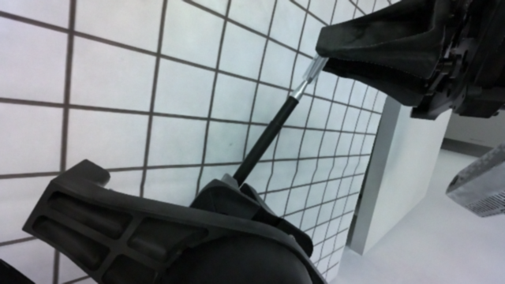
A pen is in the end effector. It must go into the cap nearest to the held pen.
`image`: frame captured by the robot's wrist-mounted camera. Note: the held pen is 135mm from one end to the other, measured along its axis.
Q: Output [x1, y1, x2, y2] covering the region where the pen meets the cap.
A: [260, 50, 360, 150]
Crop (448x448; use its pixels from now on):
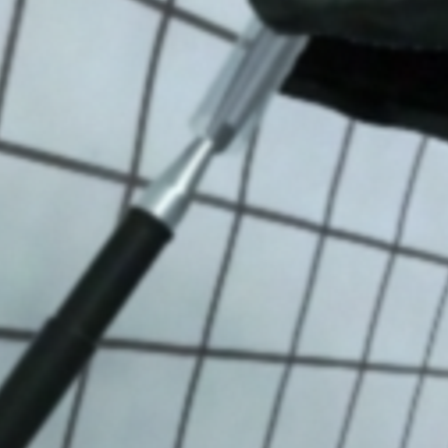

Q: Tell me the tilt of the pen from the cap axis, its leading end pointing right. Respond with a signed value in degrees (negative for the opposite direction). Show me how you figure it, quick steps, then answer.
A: Leading end at (207, 141)
50 mm back along its center line: (24, 401)
If it were straight, that would be at (50, 407)
The difference has a component of 25.9 px left
At about 6.57 px/mm, that's 25.9 / 6.57 = 3.9 mm
Its back end leans asin(3.9 / 50) = 4° that way, so its leading end points right
So: 4

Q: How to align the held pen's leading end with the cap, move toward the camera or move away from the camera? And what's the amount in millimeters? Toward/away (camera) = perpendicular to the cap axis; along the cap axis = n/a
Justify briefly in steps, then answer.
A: Leading end at (207, 141), cap at (216, 134)
Gap along the axis ≈ 2.8 mm
Pushed straight in, it lands at (216, 127)
Its miss has a component of 6.6 px toward the camera
Scale that way ≈ 3.23 px/mm
Offset = 6.6 / 3.23 = 2.0 mm
So: Away, 2.0 mm

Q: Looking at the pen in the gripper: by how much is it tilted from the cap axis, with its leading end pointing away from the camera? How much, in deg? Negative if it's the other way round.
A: -11
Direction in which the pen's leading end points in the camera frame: [0.57, -0.82, 0.00]
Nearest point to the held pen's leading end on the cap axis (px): (207, 148)
